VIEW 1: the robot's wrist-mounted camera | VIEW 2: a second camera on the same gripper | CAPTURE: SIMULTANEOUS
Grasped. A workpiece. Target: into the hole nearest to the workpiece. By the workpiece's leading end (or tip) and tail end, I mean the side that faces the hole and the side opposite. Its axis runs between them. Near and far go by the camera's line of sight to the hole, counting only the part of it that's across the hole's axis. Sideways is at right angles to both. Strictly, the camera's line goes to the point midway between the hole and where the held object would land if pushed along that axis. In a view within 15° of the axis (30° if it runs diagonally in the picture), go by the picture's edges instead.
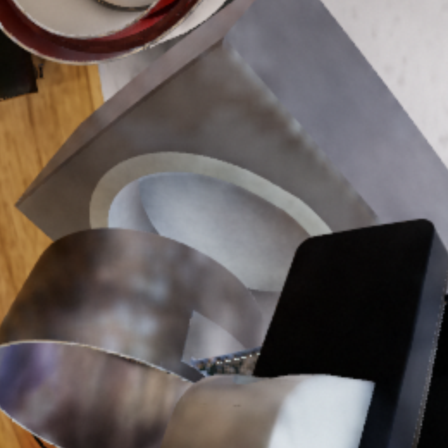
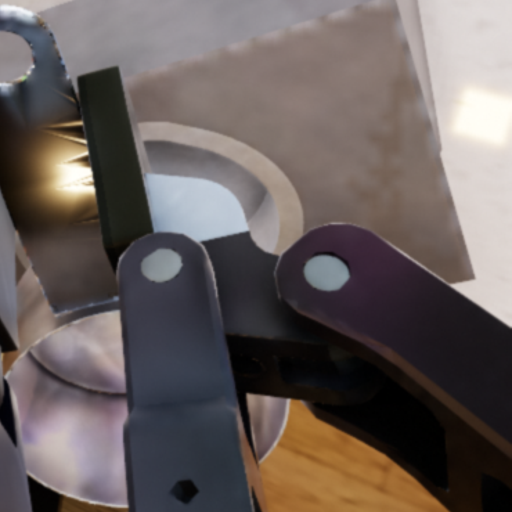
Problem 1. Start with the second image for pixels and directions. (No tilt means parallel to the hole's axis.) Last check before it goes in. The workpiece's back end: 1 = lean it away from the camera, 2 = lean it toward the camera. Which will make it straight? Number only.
1
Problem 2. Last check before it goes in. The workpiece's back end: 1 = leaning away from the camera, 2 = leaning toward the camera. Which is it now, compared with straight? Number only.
2
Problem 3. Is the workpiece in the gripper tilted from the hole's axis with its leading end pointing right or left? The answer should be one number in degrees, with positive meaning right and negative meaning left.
-4
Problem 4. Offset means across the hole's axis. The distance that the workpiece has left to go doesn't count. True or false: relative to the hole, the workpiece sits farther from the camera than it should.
True
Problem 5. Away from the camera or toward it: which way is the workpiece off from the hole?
away
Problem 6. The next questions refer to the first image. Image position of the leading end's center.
(147, 306)
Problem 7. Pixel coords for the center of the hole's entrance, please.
(215, 265)
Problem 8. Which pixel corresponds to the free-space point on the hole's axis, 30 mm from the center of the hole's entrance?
(164, 372)
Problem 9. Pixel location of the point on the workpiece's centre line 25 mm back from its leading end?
(116, 410)
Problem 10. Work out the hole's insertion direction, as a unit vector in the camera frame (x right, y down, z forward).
[0.23, -0.74, 0.63]
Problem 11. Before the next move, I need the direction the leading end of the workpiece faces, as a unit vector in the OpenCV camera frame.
[0.07, -0.78, 0.62]
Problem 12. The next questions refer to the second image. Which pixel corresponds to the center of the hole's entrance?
(152, 231)
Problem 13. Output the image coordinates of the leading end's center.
(127, 313)
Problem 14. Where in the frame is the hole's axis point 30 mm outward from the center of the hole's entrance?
(157, 342)
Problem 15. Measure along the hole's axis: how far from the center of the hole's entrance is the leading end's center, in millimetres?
17.5 mm
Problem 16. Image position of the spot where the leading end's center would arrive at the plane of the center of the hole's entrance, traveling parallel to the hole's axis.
(126, 252)
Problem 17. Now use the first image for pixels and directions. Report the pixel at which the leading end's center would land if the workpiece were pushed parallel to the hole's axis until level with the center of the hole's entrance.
(179, 248)
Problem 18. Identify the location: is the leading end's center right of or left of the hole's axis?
Left
